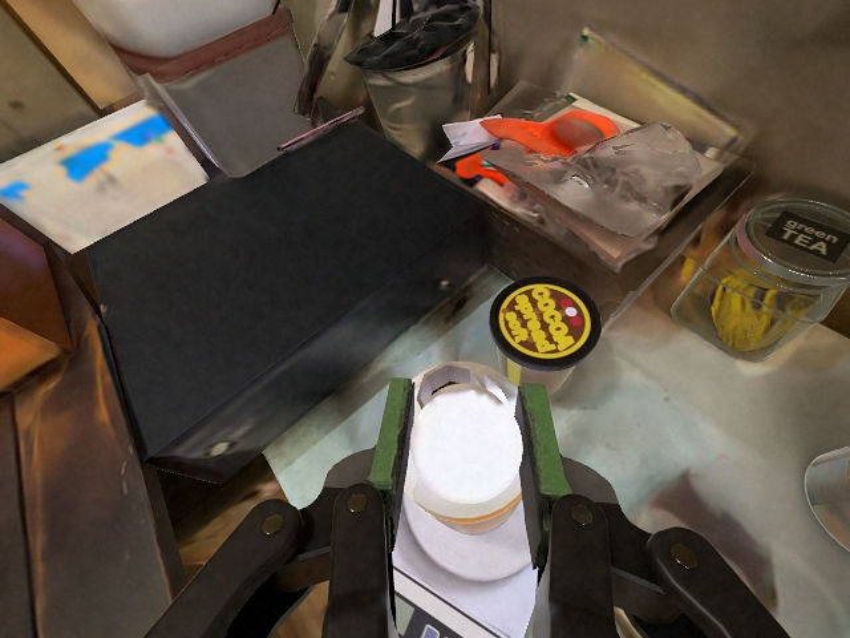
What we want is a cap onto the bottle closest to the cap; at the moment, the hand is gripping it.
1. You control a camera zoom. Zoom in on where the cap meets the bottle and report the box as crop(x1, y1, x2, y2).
crop(340, 310, 650, 620)
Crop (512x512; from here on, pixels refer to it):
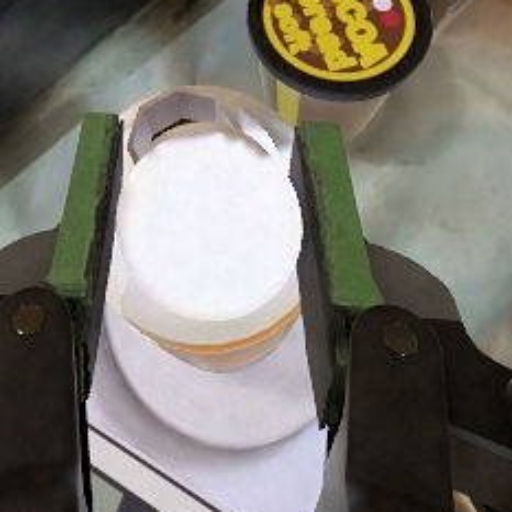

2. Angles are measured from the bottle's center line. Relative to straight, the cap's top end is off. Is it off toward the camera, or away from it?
toward

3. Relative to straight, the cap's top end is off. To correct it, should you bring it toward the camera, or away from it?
away

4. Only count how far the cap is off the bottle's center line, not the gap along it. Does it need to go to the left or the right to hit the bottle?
left

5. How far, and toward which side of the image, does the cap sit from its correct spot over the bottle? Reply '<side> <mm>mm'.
right 1.7mm

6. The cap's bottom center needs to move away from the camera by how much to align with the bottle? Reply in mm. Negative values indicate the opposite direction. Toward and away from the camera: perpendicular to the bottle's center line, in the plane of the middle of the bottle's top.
17.9

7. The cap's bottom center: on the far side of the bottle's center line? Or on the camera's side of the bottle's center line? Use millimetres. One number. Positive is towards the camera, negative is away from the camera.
17.9

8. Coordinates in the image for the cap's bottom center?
[205, 201]

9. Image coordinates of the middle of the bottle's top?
[184, 137]

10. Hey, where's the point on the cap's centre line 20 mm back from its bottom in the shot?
[207, 227]

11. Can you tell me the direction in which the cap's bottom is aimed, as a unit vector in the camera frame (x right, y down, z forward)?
[0.09, 0.08, 0.99]

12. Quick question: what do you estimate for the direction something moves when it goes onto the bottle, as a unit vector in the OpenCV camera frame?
[0.14, 0.53, 0.83]

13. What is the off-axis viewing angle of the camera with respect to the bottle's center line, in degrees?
22 degrees

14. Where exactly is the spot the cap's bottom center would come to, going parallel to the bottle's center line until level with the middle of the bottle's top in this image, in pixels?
[207, 212]

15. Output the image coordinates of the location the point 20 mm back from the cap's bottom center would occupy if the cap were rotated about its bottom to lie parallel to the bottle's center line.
[199, 170]

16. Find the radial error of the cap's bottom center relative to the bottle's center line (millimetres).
18.0 mm
